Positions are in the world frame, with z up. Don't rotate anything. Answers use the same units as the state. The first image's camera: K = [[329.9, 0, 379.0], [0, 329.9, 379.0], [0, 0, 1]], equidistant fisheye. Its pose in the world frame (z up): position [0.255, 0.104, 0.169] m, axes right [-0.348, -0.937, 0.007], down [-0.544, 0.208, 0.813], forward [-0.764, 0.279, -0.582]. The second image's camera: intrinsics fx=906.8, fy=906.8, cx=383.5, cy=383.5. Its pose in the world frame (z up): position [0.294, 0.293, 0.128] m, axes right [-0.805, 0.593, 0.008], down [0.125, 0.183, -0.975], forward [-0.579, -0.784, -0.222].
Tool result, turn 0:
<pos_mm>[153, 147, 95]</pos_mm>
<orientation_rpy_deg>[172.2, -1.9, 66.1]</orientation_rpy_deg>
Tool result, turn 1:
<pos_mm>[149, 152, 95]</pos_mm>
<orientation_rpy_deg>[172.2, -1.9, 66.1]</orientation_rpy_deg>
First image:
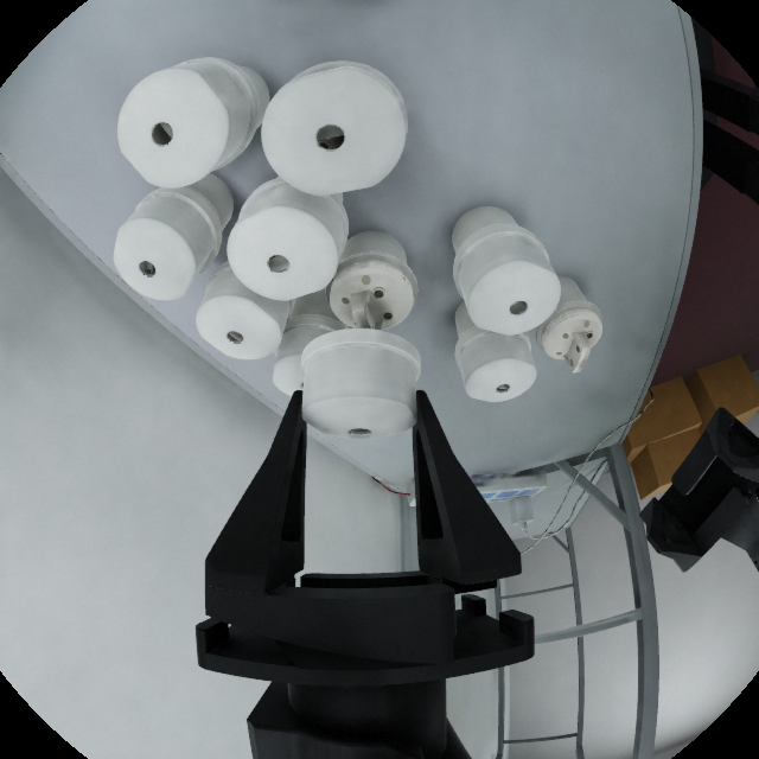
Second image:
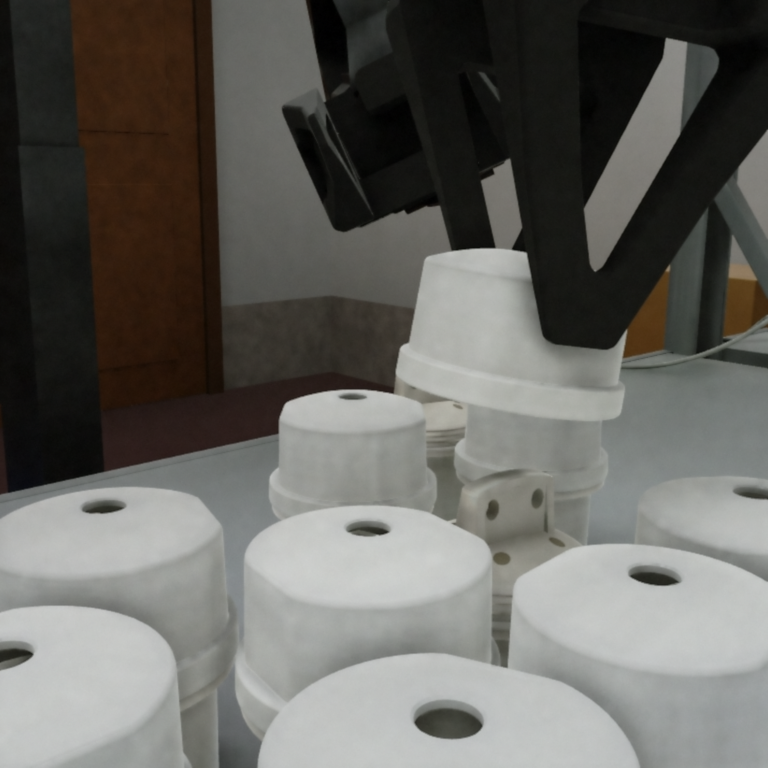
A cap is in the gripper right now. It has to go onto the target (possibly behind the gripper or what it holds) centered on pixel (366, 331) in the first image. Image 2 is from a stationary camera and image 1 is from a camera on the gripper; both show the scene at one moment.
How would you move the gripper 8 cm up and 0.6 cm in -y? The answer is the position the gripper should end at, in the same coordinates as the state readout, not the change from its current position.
[149, 146, 175]
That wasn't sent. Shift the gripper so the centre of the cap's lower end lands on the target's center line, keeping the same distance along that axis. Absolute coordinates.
[146, 151, 95]
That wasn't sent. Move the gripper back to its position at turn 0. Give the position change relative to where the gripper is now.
[4, -5, 0]
